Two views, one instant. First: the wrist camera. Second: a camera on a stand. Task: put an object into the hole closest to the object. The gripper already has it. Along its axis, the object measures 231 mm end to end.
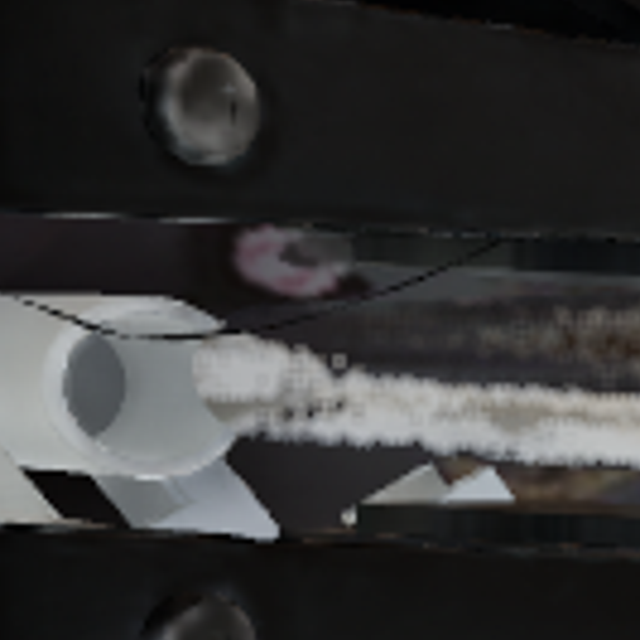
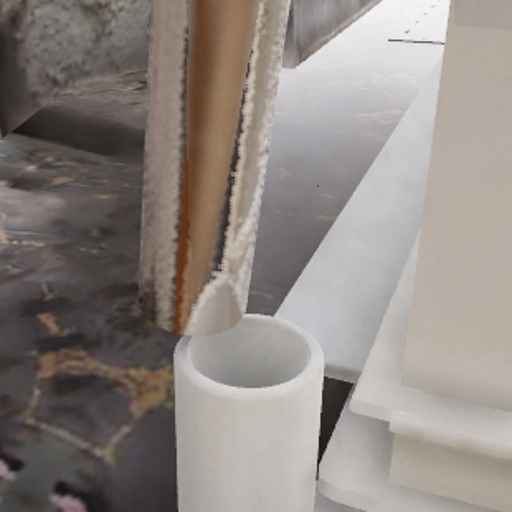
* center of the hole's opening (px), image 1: (150, 387)
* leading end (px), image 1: (276, 372)
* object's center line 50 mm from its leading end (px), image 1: (407, 376)
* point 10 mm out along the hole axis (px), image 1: (191, 389)
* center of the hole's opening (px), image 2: (248, 350)
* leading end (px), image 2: (192, 300)
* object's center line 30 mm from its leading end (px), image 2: (210, 107)
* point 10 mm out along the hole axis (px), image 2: (250, 285)
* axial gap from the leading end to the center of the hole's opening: 3 mm
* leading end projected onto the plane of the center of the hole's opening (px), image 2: (192, 319)
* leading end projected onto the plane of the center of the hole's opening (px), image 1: (263, 372)
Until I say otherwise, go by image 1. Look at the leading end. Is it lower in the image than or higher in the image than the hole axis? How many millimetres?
higher, 2 mm
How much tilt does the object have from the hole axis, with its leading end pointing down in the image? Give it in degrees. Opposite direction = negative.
0
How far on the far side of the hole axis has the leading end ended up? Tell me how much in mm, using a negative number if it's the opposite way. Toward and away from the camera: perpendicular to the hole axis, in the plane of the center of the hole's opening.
+11
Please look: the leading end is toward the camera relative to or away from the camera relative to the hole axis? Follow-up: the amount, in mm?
away, 11 mm
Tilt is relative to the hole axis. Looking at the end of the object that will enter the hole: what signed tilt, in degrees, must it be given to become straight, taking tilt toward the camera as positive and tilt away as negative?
10°
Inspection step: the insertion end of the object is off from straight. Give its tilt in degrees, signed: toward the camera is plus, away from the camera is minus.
-10°
